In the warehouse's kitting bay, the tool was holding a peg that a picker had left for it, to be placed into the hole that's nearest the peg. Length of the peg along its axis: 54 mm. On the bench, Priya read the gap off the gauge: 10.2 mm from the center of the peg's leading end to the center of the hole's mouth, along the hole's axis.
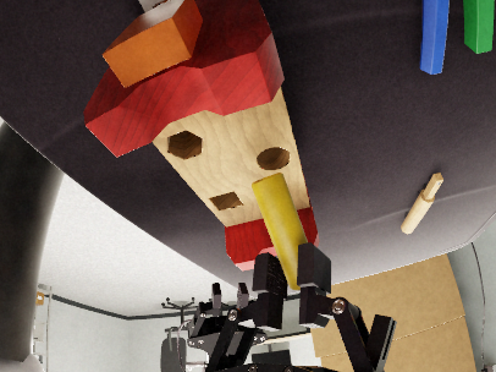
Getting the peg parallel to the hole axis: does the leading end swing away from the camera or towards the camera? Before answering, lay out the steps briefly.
If it were straight, the peg would be seen about 53° from end-on
It's seen about 88° from end-on
Its rear end leans 88 - 53 = 35° away from the camera, so its leading end points towards the camera
Answer: away

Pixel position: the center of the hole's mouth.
(273, 159)

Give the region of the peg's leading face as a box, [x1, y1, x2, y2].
[250, 171, 282, 183]

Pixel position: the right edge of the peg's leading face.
(282, 171)

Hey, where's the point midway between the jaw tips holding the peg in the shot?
(292, 257)

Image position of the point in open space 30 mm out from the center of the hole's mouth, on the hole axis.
(283, 213)

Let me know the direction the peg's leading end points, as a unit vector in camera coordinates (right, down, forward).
[-0.35, -0.93, -0.10]

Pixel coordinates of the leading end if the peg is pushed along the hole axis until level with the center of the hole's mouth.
(263, 160)

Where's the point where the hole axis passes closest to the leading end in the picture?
(276, 176)
